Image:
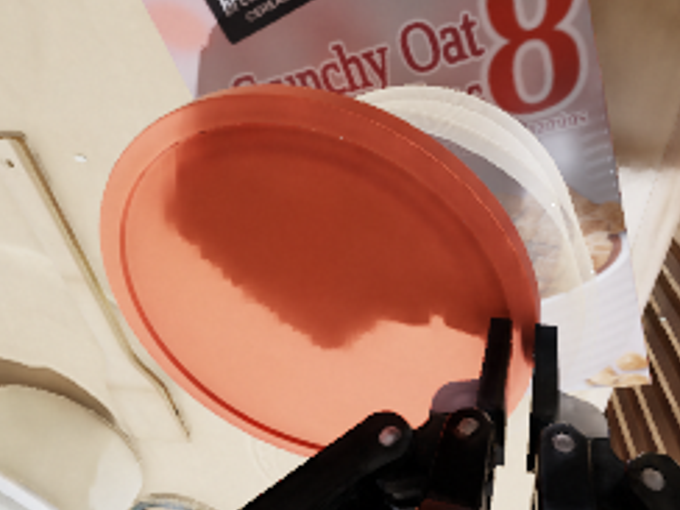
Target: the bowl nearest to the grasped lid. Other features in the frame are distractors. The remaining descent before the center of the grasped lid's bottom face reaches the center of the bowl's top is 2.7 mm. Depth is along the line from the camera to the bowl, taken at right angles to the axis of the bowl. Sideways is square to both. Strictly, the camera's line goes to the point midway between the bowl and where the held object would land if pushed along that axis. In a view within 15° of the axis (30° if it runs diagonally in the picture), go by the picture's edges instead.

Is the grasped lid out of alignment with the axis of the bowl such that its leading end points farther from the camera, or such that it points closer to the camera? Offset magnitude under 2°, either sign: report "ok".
ok
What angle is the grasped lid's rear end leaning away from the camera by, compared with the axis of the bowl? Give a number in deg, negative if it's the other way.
+1
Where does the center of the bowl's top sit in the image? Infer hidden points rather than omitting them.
[387, 313]
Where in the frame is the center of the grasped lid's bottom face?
[320, 305]
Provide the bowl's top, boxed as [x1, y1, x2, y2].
[195, 112, 597, 450]
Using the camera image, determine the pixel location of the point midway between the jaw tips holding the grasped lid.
[523, 342]
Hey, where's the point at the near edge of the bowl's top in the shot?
[492, 147]
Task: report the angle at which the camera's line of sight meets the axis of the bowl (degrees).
43°
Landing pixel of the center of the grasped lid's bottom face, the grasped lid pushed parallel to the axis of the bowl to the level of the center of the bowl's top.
[323, 300]
